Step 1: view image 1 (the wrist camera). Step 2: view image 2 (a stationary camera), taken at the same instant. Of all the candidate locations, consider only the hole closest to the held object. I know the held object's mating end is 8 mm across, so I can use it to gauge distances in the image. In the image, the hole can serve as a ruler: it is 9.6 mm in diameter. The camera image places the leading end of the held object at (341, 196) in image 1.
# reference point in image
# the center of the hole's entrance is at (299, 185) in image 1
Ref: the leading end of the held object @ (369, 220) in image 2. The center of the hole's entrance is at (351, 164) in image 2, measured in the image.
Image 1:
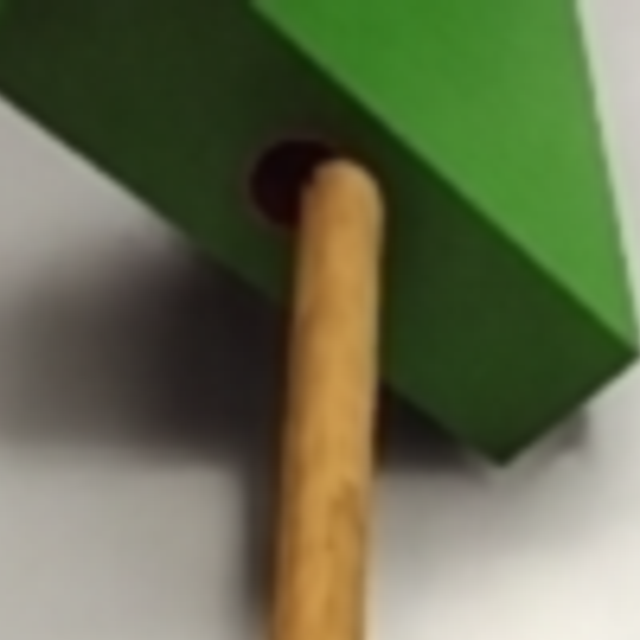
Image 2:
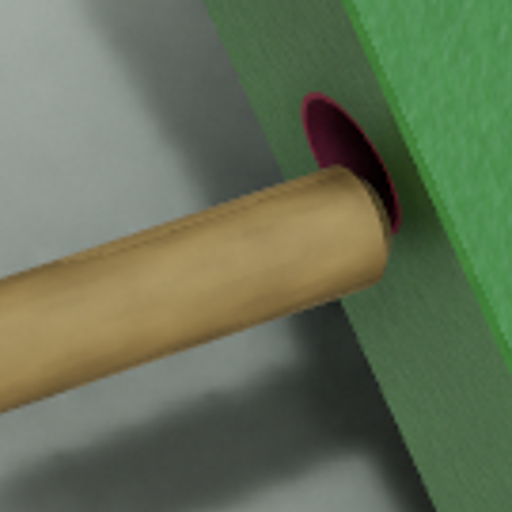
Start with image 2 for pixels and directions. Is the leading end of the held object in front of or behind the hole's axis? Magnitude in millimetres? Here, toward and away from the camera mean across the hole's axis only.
in front, 2 mm
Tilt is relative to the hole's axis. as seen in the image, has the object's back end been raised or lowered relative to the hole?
it's been raised.
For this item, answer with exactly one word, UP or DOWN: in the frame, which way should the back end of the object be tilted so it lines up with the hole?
DOWN
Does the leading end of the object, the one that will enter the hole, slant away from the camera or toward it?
away
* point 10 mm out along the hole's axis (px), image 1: (311, 270)
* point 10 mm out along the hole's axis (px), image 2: (225, 243)
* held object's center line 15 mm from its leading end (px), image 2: (164, 290)
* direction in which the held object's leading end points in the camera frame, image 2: [0.86, -0.29, 0.43]
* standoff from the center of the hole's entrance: 2 mm
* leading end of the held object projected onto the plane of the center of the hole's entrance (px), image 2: (388, 208)
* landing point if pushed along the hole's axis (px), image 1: (339, 184)
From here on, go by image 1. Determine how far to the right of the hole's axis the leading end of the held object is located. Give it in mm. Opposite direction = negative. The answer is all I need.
4
